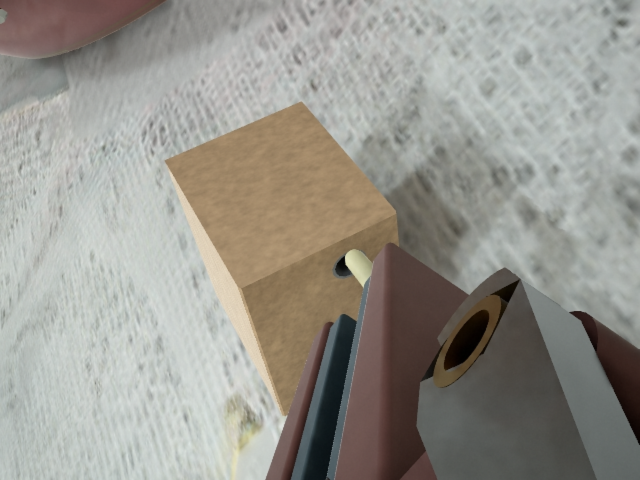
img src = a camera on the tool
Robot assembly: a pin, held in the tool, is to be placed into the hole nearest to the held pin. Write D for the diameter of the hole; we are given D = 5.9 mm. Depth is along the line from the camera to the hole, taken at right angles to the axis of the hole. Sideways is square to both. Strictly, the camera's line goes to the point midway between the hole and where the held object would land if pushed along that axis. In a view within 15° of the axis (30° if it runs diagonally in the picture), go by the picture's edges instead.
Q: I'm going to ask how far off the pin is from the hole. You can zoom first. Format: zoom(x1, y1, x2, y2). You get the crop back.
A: zoom(300, 180, 410, 290)
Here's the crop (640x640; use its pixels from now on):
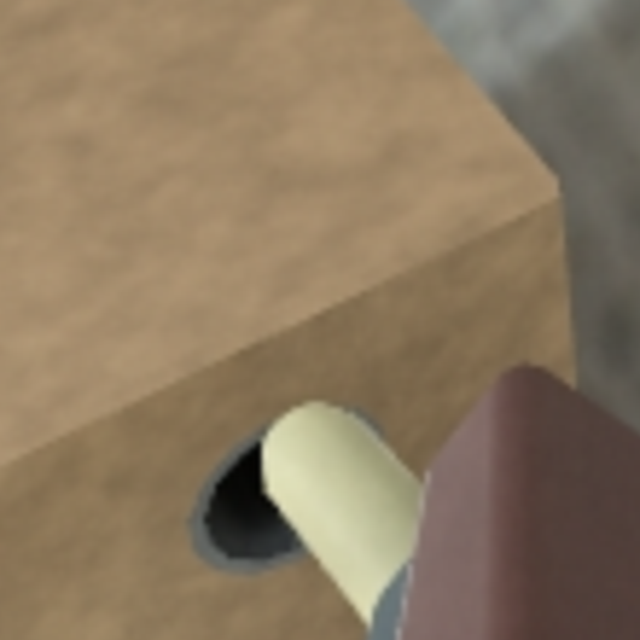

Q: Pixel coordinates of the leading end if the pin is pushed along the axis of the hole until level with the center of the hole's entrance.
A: (233, 352)

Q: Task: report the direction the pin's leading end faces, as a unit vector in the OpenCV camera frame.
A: [-0.53, -0.64, 0.55]

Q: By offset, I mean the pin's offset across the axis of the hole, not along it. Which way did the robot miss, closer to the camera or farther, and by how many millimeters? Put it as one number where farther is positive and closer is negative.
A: -7.2 mm

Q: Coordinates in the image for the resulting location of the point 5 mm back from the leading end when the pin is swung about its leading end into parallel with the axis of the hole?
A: (378, 545)

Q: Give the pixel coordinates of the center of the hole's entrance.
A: (287, 490)

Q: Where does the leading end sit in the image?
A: (295, 433)

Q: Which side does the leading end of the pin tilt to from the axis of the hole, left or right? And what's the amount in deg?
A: 3° left

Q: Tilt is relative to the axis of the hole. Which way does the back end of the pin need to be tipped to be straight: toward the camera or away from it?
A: The back end needs to be tipped toward the camera.

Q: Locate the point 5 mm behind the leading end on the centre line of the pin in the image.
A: (392, 547)

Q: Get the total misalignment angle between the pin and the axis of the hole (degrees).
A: 7
